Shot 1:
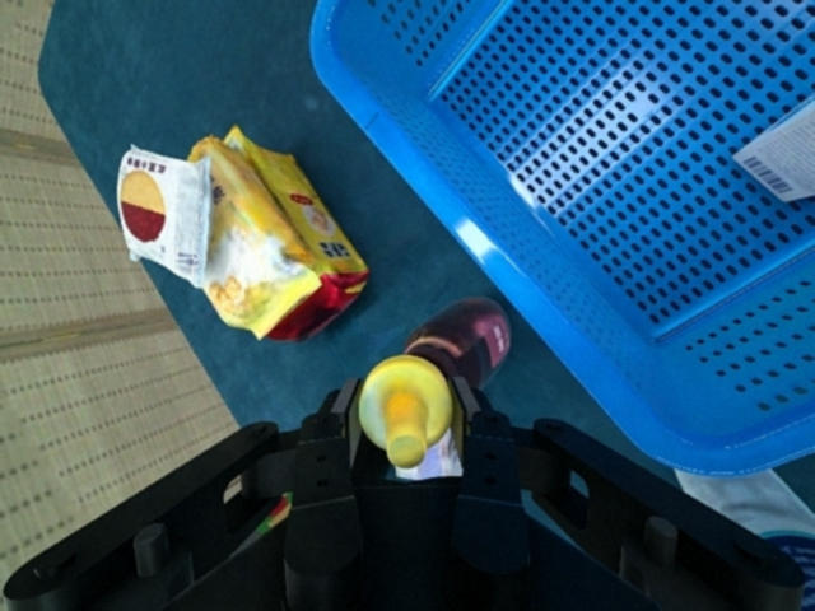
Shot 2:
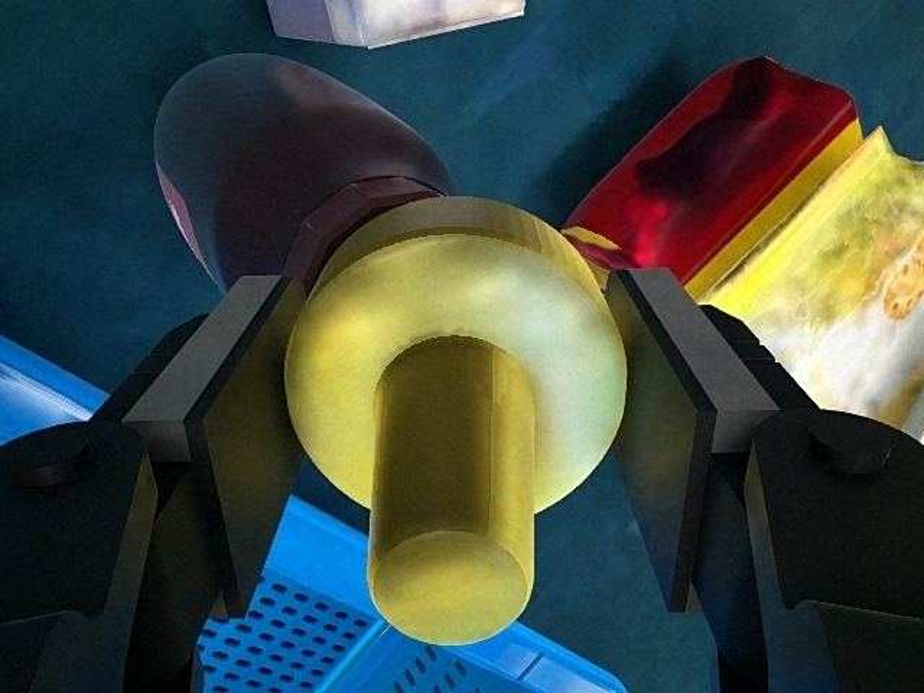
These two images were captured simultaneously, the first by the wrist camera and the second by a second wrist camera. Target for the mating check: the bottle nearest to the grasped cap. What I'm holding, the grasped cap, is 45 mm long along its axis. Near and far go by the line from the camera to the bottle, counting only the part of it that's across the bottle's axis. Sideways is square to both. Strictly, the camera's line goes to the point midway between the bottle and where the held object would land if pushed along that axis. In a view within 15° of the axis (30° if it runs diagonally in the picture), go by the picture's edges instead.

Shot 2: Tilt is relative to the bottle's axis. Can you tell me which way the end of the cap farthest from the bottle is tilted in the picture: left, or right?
Left
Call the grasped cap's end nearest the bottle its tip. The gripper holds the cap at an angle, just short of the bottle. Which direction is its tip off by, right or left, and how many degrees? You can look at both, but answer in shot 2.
Right, 26 degrees
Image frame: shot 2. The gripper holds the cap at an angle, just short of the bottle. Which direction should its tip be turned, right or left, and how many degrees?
Left, 26 degrees
